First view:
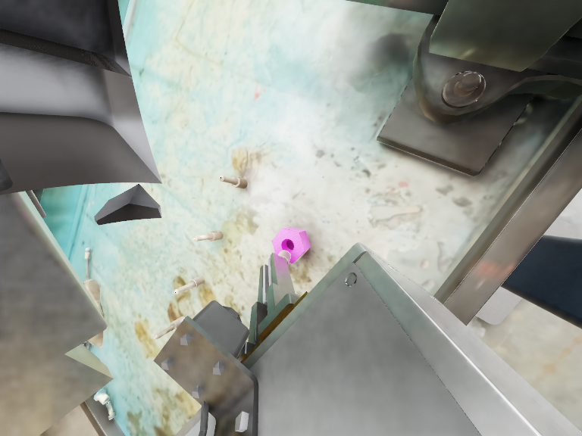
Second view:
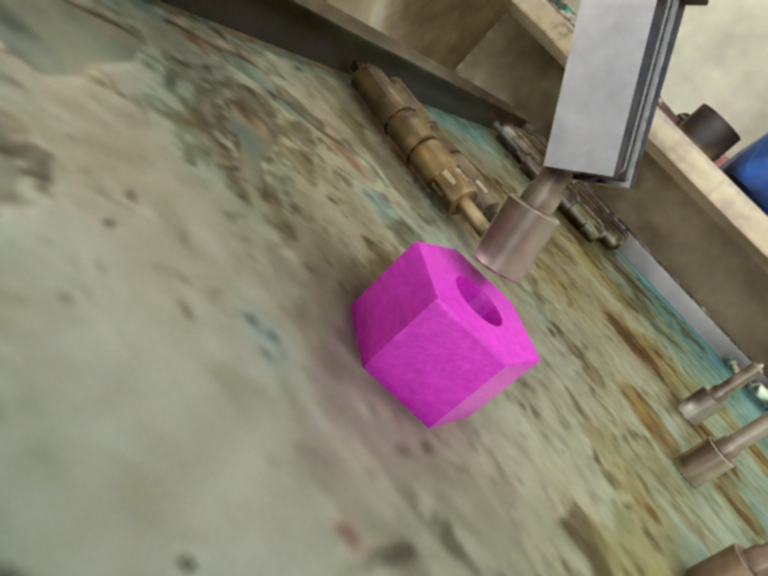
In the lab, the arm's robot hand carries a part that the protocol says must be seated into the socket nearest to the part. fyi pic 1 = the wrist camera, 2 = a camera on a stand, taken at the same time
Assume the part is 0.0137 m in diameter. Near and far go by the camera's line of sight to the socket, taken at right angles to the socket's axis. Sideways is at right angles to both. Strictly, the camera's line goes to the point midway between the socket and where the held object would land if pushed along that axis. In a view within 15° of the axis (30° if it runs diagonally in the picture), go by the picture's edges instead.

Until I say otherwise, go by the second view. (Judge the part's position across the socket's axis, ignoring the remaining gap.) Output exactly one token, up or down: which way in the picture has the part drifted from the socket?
up
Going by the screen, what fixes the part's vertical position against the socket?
Bring it lower
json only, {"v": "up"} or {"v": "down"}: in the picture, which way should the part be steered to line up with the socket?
{"v": "down"}
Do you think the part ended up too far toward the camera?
No
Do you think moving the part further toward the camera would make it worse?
No
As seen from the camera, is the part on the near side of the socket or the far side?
far
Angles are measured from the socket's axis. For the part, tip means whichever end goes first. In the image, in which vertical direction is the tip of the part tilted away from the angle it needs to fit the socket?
Down
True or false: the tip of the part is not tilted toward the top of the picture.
True
